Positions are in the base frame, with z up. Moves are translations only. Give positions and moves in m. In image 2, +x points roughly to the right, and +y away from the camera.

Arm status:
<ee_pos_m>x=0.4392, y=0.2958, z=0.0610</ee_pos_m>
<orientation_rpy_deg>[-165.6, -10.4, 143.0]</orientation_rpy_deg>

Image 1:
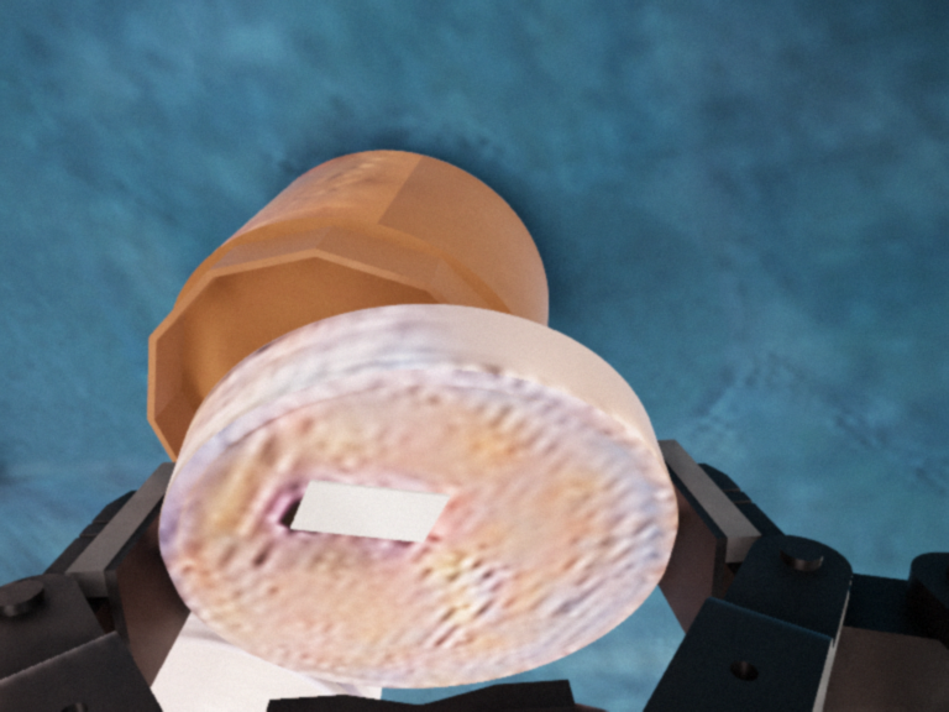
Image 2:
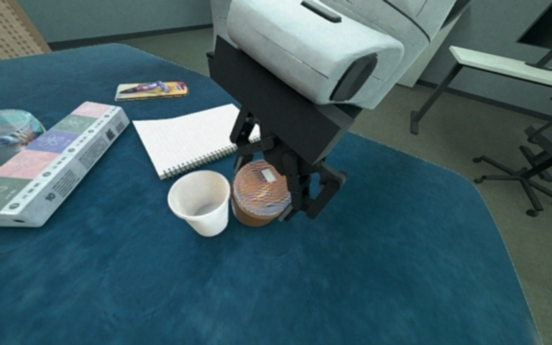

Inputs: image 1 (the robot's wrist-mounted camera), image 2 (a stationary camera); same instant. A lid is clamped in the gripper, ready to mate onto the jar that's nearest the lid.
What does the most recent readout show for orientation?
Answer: [-165.6, -10.4, 143.0]

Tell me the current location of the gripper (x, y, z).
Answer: x=0.4392, y=0.2958, z=0.0610
